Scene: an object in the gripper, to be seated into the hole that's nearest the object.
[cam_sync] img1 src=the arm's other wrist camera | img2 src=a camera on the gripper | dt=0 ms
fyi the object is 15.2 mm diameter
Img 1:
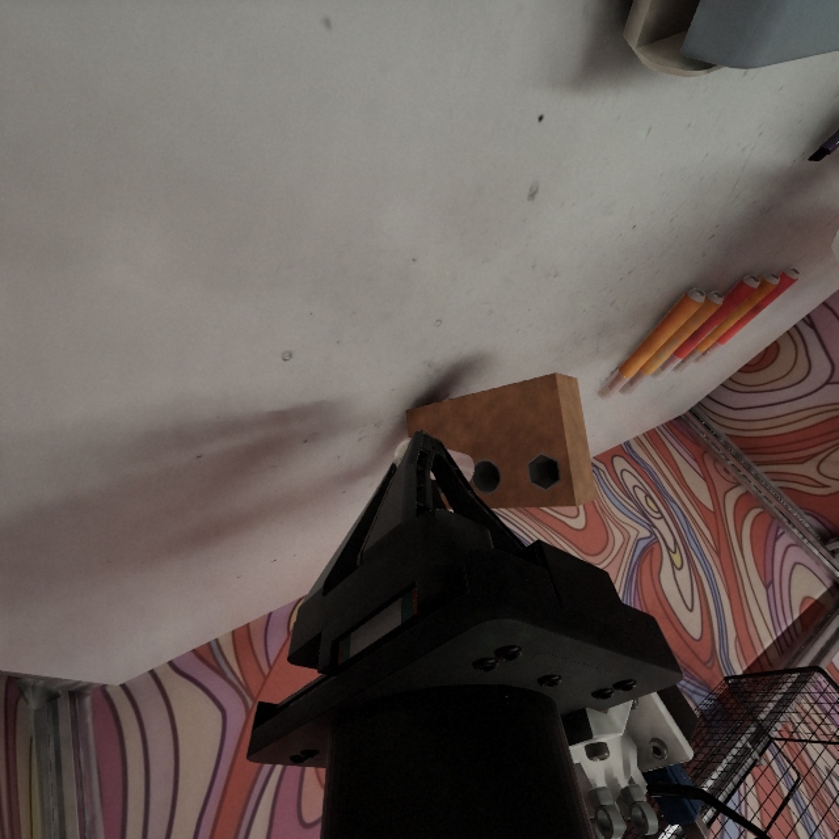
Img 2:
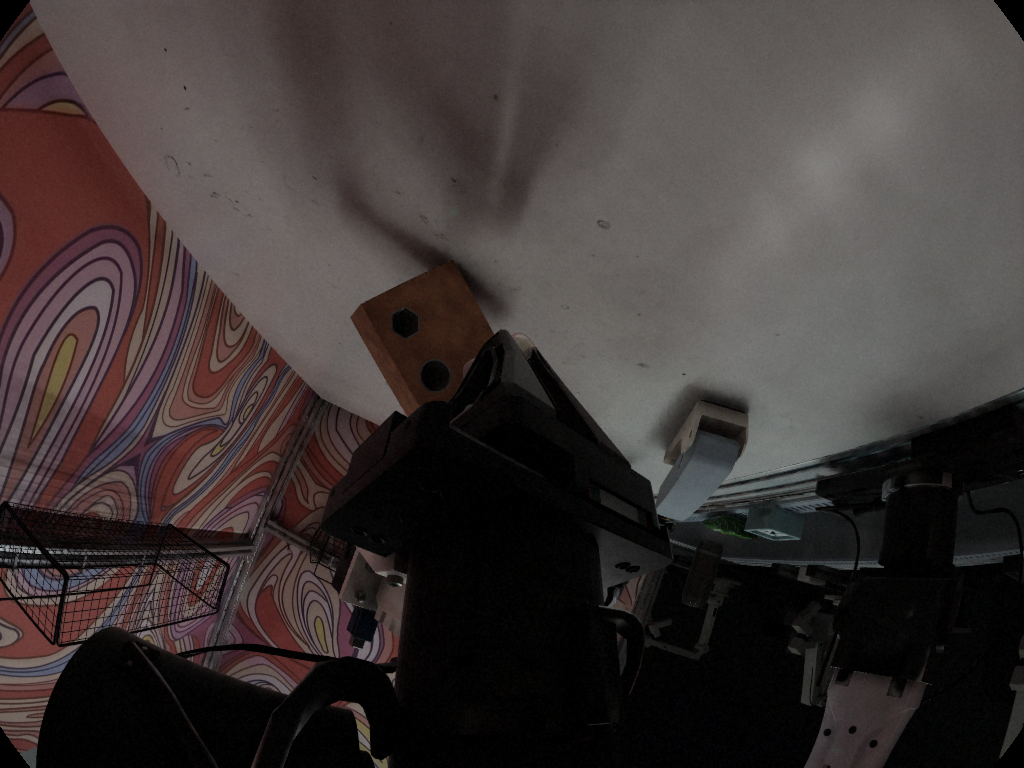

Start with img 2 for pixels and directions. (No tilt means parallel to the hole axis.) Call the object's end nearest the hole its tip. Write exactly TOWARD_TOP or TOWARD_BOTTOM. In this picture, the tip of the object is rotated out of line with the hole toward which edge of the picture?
TOWARD_BOTTOM
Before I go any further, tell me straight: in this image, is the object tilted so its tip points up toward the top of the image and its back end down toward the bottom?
No
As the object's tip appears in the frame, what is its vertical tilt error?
Tip tilted down
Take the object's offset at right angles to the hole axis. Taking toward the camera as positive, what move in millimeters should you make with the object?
7 mm
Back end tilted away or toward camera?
away
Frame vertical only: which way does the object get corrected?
Toward the top
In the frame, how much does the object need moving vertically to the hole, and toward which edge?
5 mm, toward the top edge
